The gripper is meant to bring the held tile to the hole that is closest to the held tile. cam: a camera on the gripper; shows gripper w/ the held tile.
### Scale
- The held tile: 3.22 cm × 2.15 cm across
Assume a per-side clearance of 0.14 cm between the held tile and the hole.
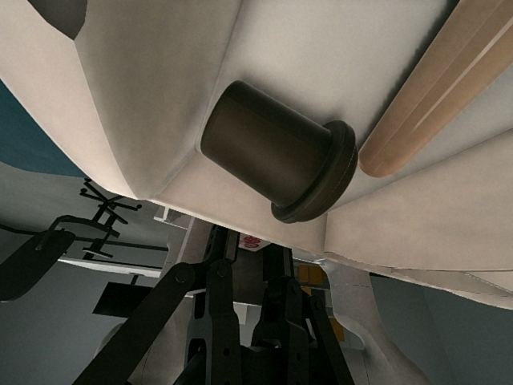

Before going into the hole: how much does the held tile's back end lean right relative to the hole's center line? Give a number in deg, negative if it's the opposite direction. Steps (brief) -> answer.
Leading end at (239, 235)
10 mm back along its center line: (245, 231)
If it were straight, that would be at (244, 232)
The difference has a component of 1.0 px right
At about 1.14 px/mm, that's 1.0 / 1.14 = 0.9 mm
Its back end leans asin(0.9 / 10) = 5° that way, so its leading end points left
Answer: +5
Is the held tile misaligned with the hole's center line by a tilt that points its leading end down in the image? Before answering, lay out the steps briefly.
Leading end at (239, 235)
10 mm back along its center line: (245, 231)
If it were straight, that would be at (244, 232)
The difference has a component of 1.1 px up in the image
At about 1.21 px/mm, that's 1.1 / 1.21 = 0.9 mm
Its back end leans asin(0.9 / 10) = 5° that way, so its leading end points down in the image
Answer: Yes
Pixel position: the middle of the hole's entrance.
(240, 234)
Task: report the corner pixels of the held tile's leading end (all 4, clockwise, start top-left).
(225, 218), (256, 229), (254, 252), (220, 242)
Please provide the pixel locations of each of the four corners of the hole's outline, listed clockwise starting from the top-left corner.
(223, 216), (259, 227), (256, 253), (217, 243)
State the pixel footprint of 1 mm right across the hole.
1.1
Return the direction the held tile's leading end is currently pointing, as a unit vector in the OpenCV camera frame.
[-0.54, 0.51, 0.67]
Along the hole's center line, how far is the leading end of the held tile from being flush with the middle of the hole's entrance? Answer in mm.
2.2 mm
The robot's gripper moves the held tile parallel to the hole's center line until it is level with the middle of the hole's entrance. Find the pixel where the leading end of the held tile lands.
(238, 235)
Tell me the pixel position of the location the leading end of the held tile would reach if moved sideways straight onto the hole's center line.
(241, 234)
